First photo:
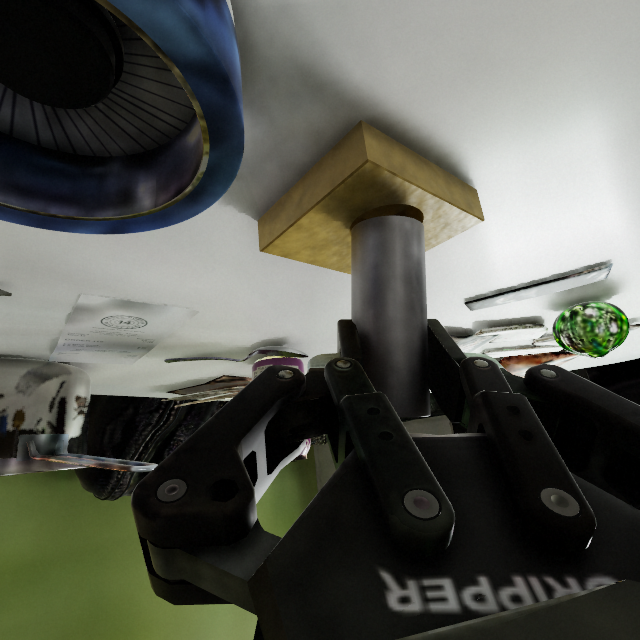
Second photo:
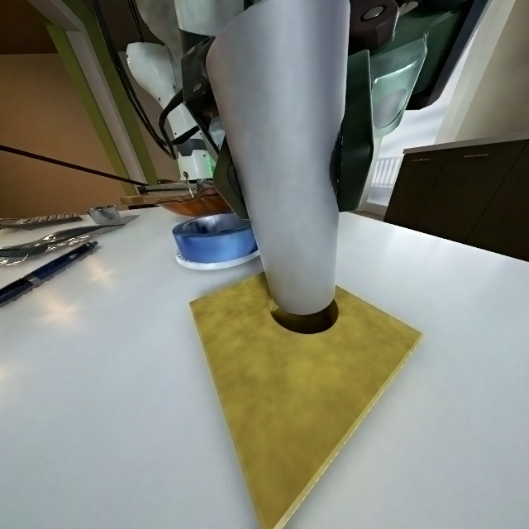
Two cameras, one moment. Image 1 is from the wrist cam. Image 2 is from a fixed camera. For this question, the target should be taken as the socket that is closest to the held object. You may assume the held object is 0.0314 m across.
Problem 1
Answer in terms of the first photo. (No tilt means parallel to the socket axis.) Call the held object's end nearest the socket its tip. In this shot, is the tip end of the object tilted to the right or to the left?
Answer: It's tilted to the right.
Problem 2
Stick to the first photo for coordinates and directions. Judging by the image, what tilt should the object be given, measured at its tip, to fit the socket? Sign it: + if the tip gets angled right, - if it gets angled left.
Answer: -8°
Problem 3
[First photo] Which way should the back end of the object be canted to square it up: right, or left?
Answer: It should be canted right.
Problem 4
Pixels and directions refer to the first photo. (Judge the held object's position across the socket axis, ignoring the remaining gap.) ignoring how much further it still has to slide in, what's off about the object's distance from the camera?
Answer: it's too close
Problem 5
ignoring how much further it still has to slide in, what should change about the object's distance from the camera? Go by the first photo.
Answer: make it farther
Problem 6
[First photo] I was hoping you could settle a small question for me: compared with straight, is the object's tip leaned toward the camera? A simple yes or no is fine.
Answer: Yes
